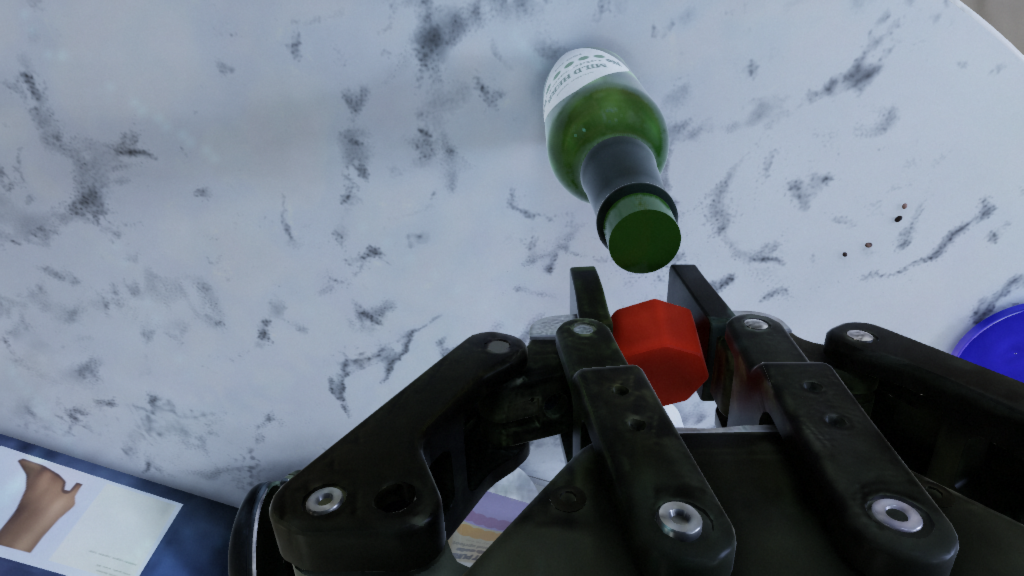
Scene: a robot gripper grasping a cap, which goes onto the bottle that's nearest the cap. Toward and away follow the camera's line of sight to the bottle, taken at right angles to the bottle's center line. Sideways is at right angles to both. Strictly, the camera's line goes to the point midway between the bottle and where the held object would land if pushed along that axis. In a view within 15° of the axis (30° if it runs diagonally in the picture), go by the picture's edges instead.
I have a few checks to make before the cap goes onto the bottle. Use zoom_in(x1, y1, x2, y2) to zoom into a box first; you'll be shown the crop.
zoom_in(530, 160, 810, 440)
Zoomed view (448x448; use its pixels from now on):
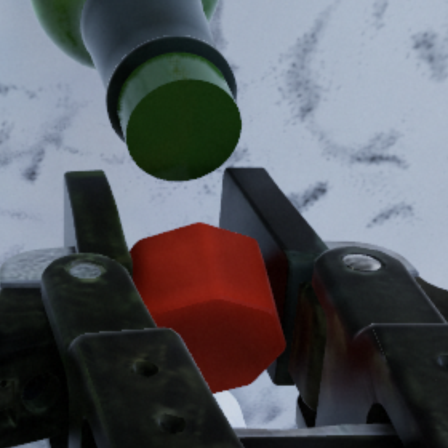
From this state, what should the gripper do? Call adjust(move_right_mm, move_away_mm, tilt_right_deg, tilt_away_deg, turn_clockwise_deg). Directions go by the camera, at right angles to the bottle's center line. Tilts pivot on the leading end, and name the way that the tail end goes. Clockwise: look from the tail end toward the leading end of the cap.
adjust(7.0, -10.0, 3, -10, 0)
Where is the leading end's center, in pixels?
(188, 278)
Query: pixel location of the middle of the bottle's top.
(183, 132)
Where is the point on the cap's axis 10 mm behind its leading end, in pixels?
(199, 328)
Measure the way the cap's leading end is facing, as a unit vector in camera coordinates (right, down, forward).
[0.00, -0.67, 0.74]
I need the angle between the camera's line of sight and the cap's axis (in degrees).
48°
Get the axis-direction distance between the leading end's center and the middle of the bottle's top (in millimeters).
27 mm
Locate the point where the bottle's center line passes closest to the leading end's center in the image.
(215, 214)
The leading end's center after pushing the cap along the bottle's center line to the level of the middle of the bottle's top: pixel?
(161, 190)
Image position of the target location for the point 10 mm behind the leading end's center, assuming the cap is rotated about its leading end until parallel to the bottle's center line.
(200, 319)
